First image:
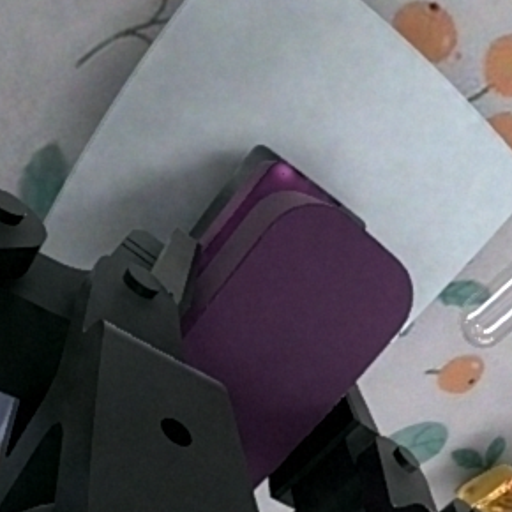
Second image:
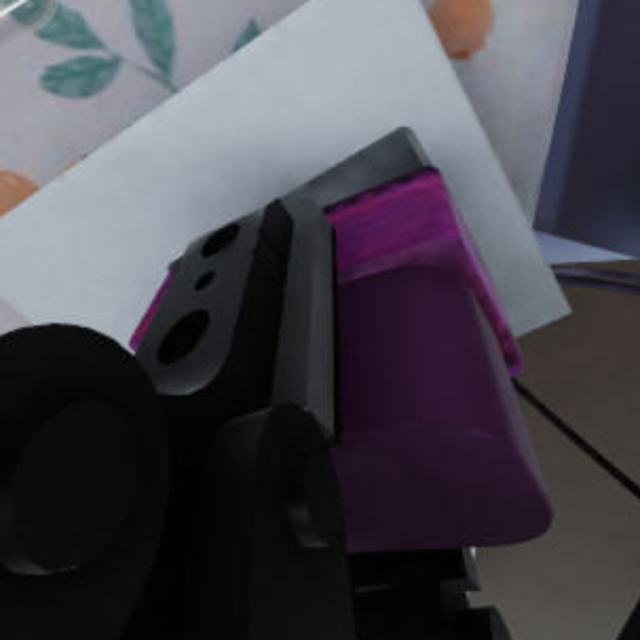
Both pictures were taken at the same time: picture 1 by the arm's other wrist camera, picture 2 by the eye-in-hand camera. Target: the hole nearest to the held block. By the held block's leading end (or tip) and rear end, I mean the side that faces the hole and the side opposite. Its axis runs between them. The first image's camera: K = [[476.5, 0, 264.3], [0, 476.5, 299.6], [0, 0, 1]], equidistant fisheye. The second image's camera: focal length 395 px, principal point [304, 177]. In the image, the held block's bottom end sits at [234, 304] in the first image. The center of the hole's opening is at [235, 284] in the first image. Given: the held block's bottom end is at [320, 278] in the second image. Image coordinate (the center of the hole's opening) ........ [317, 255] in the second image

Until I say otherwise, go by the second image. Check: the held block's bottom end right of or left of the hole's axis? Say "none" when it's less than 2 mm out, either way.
none
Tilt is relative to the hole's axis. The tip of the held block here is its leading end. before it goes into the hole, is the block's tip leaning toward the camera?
yes
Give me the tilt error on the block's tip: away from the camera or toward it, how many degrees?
Toward the camera, 9.0°
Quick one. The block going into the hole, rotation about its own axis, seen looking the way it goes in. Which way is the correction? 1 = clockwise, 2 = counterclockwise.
2
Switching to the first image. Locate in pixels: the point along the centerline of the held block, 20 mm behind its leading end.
[242, 336]
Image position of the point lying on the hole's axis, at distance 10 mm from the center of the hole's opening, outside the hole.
[235, 304]
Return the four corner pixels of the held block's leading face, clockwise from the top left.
[265, 156], [368, 242], [211, 429], [107, 365]
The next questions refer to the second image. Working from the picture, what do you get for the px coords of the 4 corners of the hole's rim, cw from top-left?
[163, 267], [408, 121], [476, 244], [248, 359]
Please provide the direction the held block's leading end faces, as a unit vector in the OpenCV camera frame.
[0.13, -0.52, 0.85]
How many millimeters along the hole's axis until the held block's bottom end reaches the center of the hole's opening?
9.3 mm
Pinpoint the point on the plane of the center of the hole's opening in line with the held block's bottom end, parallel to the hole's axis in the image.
[319, 254]
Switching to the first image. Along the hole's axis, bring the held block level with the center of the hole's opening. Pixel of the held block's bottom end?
[234, 286]
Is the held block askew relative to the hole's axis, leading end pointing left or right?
left
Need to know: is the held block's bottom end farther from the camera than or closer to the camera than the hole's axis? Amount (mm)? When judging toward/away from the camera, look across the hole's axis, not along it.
0.5 mm farther
